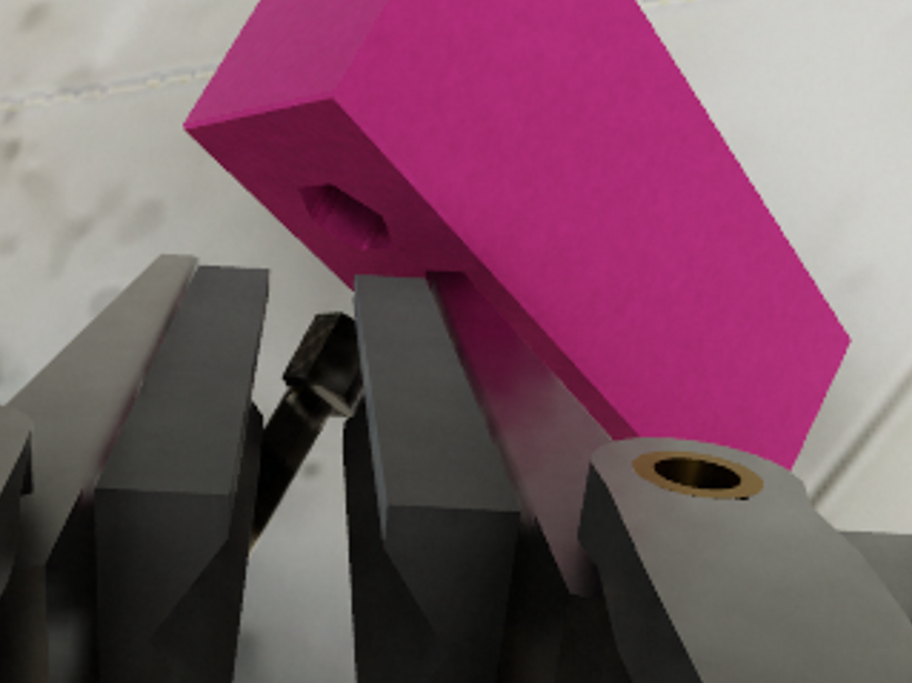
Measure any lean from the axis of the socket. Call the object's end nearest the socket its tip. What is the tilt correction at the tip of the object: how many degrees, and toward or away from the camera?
3° toward the camera
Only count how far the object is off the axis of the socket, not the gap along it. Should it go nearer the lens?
No
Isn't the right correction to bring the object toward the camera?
No
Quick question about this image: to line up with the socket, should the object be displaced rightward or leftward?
It should be displaced leftward.
